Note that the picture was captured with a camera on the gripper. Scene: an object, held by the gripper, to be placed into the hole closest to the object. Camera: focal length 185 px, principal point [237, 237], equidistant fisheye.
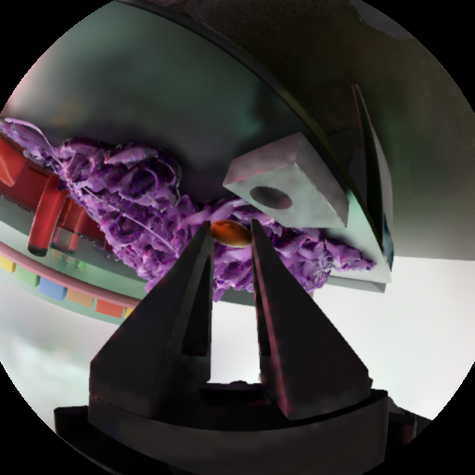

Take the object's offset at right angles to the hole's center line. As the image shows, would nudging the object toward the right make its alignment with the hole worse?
No

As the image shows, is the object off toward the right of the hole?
No

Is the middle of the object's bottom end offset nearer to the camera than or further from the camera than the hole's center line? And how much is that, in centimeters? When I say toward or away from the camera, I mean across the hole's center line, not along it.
Further, 0.07 cm
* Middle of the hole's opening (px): [271, 199]
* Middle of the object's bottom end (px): [234, 221]
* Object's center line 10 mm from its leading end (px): [229, 241]
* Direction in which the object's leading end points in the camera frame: [0.26, -0.94, 0.22]
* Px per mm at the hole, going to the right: 2.0
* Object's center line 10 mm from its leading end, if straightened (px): [228, 241]
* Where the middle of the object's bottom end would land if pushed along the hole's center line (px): [244, 191]
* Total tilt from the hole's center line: 2°
